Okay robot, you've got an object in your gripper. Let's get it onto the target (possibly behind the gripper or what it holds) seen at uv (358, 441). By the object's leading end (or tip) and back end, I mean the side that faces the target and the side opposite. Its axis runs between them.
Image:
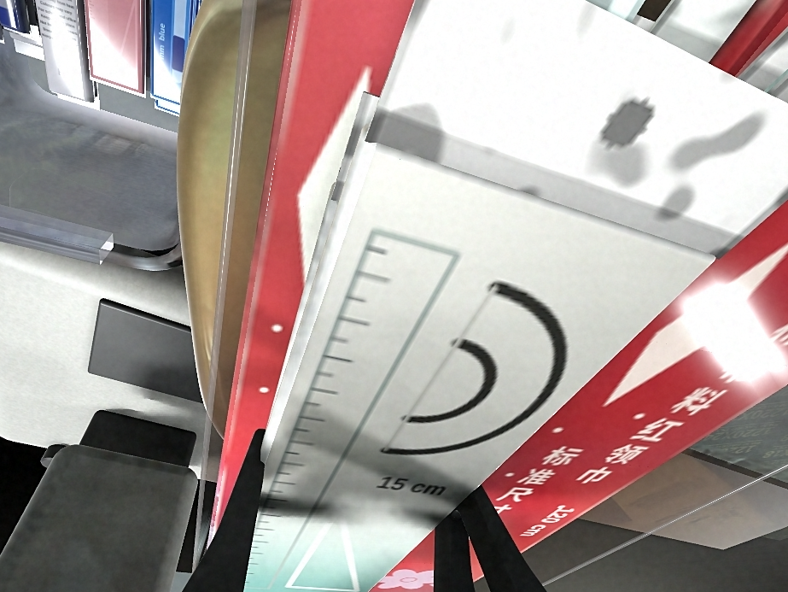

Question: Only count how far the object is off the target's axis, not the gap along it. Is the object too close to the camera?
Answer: Yes.
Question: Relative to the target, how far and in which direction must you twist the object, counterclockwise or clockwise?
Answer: Twist it 2° counterclockwise.
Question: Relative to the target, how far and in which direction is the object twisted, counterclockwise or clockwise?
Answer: It's twisted 2° clockwise.
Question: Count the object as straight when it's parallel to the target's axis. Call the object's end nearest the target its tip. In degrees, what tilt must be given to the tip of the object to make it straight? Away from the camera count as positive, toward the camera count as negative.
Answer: -2°
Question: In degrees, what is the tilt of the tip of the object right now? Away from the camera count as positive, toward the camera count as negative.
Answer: +2°
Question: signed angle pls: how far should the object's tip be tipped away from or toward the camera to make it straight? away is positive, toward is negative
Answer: -2°
